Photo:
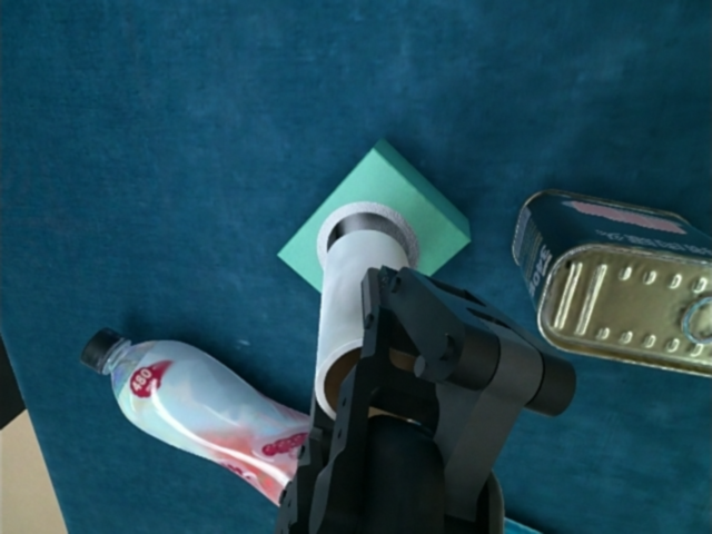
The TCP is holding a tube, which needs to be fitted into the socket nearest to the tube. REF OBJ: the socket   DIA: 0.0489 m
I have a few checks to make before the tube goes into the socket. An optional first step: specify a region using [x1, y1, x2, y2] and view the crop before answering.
[310, 170, 460, 320]
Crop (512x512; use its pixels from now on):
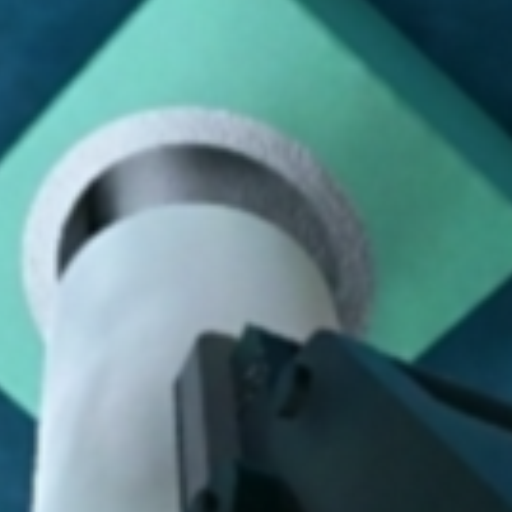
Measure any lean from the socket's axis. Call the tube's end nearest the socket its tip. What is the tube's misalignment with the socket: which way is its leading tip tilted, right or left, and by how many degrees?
Left, 12 degrees
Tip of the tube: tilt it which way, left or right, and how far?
12° to the right
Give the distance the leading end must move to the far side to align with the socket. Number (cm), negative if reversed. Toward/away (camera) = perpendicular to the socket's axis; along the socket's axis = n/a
-0.18
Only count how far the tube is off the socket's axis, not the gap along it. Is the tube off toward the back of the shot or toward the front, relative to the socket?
Toward the back
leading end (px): [192, 335]
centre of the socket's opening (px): [195, 279]
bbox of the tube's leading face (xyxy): [48, 204, 335, 456]
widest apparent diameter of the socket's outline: 287 px
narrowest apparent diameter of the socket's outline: 258 px
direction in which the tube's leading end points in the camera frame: [-0.02, -0.45, 0.89]
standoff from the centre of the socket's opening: 1.73 cm
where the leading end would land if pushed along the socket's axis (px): [208, 294]
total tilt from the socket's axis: 12°
